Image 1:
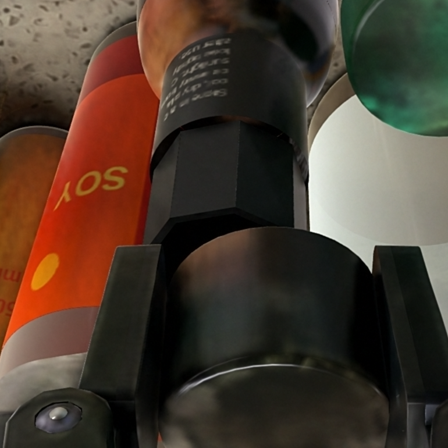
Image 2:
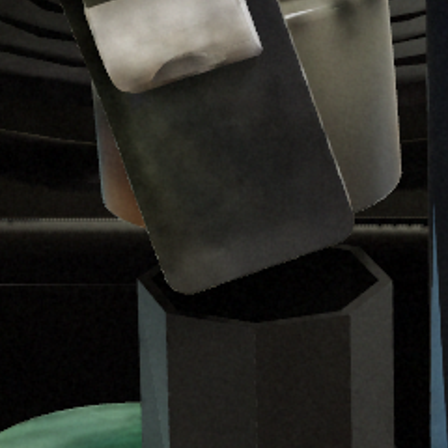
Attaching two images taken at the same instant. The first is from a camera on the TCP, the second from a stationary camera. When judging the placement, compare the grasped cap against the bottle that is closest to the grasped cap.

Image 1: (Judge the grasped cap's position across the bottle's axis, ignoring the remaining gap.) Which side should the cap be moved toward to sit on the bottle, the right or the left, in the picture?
left

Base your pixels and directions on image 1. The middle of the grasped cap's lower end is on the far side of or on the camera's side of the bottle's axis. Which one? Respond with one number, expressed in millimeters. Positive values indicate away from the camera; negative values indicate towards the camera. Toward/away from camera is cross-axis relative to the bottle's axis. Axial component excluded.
-0.7

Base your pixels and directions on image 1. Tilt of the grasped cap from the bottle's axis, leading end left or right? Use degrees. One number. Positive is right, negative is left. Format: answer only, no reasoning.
-1

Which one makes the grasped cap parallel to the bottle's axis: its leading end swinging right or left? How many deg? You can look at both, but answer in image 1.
Right, 1°

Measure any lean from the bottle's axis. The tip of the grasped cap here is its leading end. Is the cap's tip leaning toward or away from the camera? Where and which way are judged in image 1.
It's leaning away from the camera.

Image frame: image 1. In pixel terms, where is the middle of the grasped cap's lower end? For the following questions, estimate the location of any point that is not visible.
(272, 301)

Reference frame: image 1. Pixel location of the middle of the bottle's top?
(224, 265)

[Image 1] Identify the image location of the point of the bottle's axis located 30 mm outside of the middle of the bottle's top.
(214, 423)

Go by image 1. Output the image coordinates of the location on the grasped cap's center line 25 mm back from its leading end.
(274, 437)

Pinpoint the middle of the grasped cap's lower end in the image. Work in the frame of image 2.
(252, 187)

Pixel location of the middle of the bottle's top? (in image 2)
(262, 279)

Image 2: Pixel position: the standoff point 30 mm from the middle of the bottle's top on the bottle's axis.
(257, 24)

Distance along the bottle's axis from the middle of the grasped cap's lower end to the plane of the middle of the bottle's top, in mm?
7.9 mm

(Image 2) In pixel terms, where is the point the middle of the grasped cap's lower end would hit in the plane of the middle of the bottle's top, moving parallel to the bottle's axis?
(253, 253)

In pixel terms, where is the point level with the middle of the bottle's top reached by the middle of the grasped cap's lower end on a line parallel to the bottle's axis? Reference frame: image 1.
(272, 264)

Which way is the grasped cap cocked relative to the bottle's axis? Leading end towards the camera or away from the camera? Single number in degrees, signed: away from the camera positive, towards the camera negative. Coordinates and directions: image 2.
-1

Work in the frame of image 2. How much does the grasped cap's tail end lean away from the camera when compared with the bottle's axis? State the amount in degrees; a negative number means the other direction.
1

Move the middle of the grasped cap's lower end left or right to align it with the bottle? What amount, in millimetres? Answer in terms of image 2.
Right, 1.0 mm

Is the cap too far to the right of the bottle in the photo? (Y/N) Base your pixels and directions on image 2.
N
